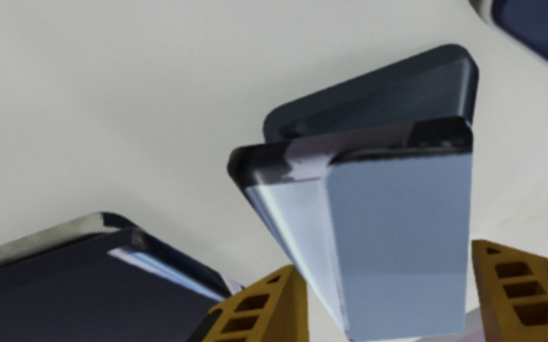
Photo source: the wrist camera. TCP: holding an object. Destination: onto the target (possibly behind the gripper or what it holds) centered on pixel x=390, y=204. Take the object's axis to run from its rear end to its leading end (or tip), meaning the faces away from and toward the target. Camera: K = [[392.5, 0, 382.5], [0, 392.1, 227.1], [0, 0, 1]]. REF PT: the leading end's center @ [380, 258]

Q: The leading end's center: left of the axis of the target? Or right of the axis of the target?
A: Left
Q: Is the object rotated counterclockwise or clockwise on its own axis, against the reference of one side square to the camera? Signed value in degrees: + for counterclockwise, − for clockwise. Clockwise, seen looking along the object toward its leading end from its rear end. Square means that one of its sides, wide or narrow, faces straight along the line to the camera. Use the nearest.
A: 7
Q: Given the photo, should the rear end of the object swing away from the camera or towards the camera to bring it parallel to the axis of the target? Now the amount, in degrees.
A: 13° away
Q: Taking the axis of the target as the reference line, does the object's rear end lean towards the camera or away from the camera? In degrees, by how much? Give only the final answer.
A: 13° towards
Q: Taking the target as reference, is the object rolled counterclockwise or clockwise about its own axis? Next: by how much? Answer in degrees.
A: 0°
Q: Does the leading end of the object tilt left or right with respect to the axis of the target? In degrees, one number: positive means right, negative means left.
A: 13
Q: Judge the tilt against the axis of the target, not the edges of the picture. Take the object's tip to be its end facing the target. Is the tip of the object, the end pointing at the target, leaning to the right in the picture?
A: Yes
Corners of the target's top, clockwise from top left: [252, 130], [485, 54], [457, 240], [343, 280]
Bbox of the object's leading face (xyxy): [245, 118, 468, 327]
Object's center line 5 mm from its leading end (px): [380, 268]
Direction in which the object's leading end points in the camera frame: [-0.05, -0.78, 0.62]
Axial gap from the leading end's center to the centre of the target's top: 22.8 mm
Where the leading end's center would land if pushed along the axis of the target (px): [364, 213]
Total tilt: 18°
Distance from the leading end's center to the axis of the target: 12.4 mm
